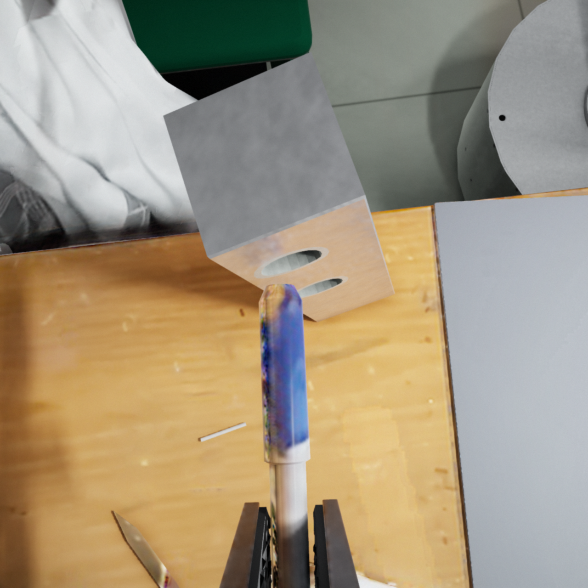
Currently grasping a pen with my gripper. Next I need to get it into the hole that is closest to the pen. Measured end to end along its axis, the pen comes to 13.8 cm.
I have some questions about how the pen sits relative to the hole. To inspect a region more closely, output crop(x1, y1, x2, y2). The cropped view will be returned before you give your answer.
crop(130, 220, 400, 490)
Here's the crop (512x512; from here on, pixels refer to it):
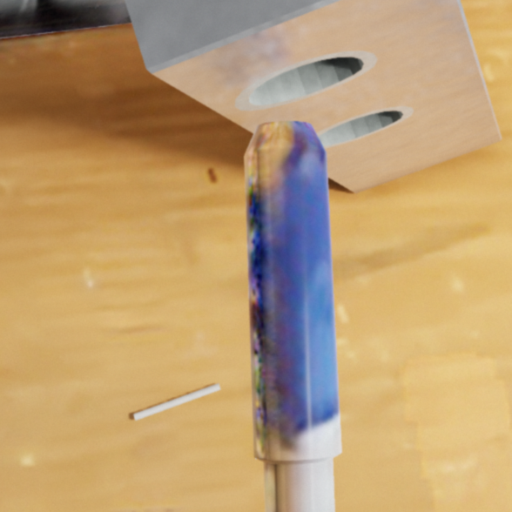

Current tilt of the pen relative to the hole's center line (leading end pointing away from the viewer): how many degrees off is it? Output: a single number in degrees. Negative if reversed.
-4

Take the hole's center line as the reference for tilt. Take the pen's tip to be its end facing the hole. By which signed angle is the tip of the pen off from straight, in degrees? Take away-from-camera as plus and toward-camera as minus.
-4°

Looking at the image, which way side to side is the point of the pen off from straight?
Right

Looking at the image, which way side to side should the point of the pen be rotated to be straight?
Left

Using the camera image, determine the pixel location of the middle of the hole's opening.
(306, 81)

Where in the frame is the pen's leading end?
(284, 124)

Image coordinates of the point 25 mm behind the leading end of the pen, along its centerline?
(290, 299)

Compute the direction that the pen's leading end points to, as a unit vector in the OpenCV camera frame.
[-0.04, -0.99, 0.12]

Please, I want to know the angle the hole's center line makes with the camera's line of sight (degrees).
76

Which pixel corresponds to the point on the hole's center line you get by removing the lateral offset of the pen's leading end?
(317, 113)

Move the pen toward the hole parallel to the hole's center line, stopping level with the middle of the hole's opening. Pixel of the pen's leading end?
(273, 92)
